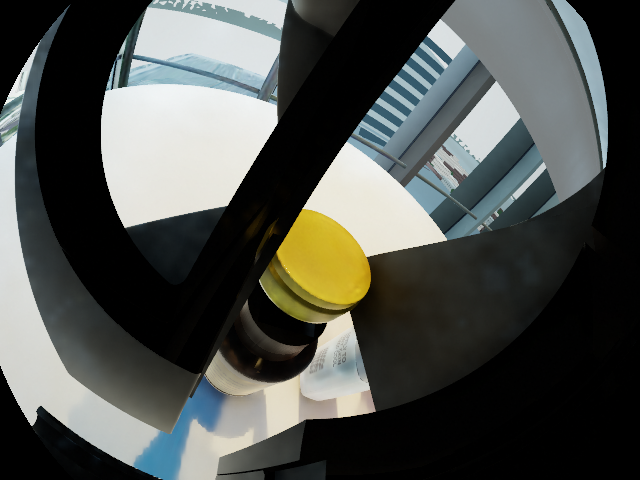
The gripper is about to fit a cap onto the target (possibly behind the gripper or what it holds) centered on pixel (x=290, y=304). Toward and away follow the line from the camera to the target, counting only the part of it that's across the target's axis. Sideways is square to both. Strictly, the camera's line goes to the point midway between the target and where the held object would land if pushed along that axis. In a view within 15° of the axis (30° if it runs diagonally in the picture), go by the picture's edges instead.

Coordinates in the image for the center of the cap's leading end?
(306, 272)

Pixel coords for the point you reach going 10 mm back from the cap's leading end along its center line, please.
(320, 257)

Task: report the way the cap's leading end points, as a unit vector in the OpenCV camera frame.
[-0.53, 0.60, 0.60]

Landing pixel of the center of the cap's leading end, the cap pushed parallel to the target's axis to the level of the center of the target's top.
(298, 282)

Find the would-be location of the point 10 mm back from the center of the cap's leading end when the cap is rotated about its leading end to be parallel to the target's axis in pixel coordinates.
(319, 256)

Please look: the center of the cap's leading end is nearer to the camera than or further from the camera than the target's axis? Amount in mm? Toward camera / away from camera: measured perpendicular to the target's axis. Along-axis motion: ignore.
11 mm further

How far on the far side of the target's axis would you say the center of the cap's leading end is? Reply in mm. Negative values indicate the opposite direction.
11

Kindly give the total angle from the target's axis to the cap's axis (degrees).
3
